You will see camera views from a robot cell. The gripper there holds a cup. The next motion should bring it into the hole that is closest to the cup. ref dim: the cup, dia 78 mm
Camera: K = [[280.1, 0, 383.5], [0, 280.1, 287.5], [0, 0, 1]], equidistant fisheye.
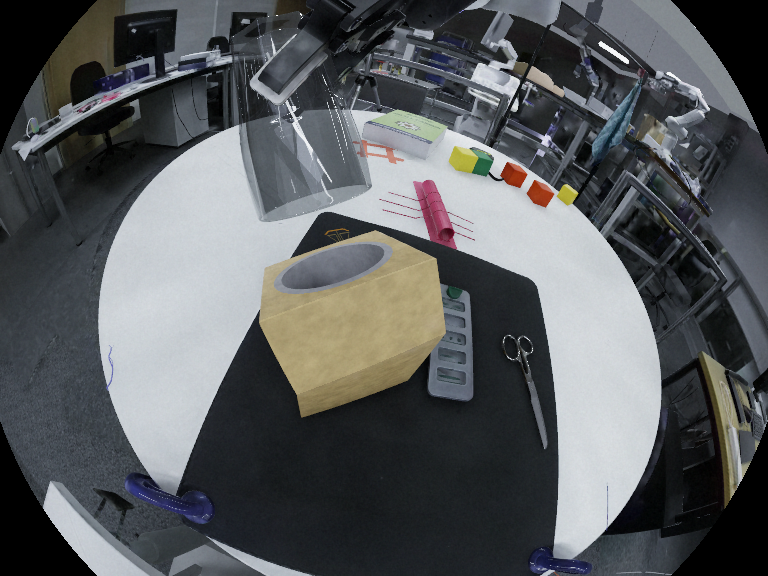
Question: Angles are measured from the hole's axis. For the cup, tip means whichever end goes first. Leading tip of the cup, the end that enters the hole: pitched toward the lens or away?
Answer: Away
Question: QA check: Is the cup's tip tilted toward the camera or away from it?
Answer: The tip is tilted 4° away from the camera.
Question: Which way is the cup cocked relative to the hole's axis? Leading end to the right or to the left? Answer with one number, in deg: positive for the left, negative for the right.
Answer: 0
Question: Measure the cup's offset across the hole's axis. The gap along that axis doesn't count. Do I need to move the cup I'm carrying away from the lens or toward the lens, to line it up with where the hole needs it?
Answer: I need to move it away from the lens.
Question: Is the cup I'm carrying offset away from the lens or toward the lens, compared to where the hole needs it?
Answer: It's offset toward the lens.
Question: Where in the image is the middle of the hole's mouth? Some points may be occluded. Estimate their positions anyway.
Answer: (331, 263)
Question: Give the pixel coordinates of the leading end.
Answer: (314, 200)
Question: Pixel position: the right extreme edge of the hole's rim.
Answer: (382, 248)
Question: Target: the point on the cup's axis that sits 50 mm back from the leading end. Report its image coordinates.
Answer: (295, 128)
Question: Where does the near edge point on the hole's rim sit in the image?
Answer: (337, 282)
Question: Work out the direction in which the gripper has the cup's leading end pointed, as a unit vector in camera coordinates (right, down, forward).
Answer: [0.20, 0.85, 0.49]
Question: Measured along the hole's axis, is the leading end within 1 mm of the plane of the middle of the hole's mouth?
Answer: no
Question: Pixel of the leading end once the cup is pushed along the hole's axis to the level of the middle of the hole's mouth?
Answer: (334, 268)
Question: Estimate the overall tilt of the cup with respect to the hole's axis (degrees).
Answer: 4°
